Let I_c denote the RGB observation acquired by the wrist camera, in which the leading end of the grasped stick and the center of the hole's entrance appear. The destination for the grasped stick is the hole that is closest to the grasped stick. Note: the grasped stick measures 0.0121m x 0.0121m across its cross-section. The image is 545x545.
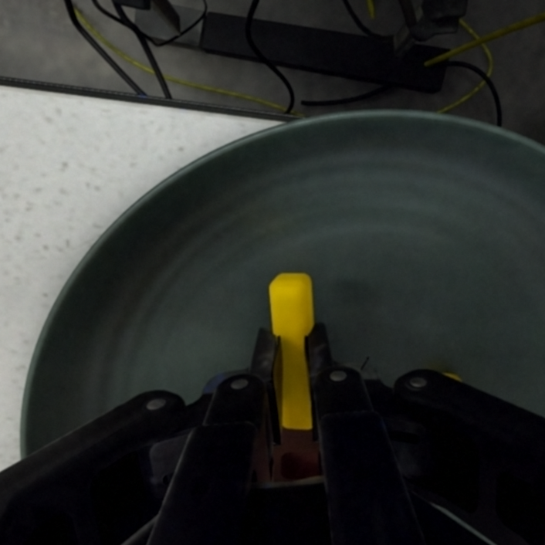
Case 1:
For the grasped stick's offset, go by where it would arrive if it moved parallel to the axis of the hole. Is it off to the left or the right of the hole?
left
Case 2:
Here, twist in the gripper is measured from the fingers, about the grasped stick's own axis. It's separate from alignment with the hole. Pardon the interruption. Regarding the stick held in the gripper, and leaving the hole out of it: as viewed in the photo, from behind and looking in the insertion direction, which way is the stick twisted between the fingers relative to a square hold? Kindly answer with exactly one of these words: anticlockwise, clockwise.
clockwise
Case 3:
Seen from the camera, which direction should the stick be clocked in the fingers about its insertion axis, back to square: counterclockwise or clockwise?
counterclockwise
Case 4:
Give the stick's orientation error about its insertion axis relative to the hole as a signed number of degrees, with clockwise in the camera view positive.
13.6°
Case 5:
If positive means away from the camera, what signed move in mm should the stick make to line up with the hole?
-5.3 mm
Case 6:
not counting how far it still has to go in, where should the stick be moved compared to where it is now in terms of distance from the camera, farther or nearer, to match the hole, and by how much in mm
nearer, 5.3 mm
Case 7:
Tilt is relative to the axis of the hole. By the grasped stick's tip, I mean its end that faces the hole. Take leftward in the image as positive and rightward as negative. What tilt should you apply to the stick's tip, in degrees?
5.8°
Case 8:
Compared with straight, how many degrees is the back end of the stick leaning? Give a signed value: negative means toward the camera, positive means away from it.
-1.9°
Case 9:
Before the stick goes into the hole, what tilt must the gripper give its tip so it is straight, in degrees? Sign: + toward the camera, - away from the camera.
+1.9°
